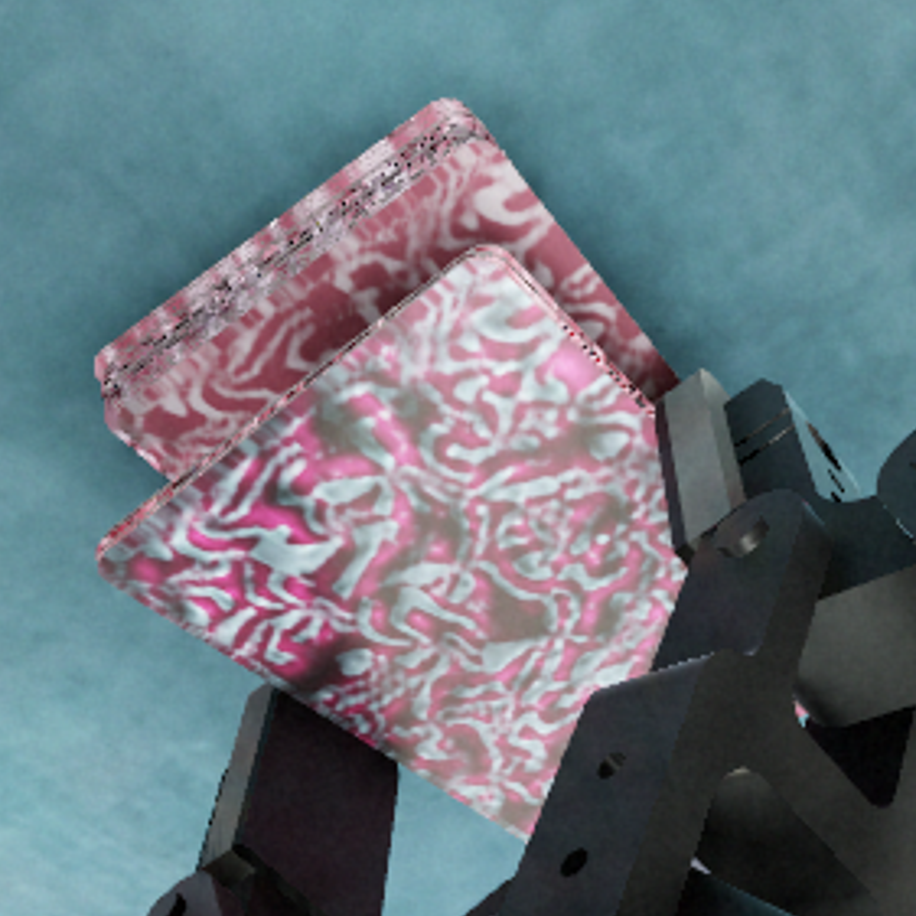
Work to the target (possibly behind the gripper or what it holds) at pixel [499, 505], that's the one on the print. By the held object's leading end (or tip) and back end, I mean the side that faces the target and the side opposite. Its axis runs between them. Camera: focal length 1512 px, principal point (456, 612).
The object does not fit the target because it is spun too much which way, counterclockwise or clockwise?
counterclockwise
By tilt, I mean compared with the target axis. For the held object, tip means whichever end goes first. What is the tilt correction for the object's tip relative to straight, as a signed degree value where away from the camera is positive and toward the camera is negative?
+3.0°
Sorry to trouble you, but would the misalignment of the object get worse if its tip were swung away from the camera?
No
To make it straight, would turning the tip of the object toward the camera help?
No
